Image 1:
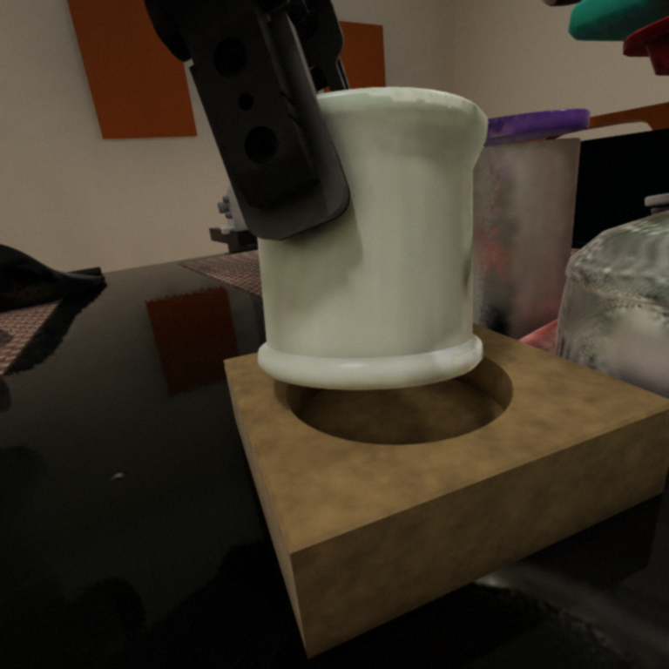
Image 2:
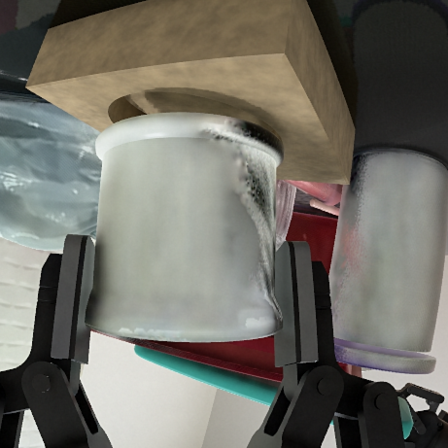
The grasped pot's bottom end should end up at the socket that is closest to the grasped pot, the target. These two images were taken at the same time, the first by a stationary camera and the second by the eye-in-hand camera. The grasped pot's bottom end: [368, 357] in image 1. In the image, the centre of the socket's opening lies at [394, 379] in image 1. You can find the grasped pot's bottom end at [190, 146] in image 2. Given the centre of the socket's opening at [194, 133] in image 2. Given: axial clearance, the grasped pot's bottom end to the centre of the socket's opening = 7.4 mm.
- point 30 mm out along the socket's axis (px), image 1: [389, 281]
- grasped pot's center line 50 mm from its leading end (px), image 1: [361, 181]
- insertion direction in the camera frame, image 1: [0.10, 0.94, 0.33]
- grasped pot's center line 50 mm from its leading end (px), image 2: [183, 292]
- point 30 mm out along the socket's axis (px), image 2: [176, 212]
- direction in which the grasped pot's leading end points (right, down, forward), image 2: [0.05, -0.99, 0.16]
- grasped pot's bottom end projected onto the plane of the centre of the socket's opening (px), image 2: [194, 126]
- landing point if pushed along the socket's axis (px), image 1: [369, 380]

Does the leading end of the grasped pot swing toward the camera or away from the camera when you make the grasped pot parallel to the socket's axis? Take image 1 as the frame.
away

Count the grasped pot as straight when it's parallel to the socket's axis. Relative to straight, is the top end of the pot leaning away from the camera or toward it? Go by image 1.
It leans 9.8 degrees away from the camera.

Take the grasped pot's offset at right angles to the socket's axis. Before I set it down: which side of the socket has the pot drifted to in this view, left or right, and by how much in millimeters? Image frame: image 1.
Left, 7 millimeters

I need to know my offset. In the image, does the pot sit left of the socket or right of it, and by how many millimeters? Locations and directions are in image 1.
Left of it, 7 mm

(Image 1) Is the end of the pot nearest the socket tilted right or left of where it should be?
left

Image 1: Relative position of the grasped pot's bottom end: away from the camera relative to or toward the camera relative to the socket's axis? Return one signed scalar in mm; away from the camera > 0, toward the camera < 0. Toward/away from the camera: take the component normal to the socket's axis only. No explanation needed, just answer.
1

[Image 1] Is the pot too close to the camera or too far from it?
Too far
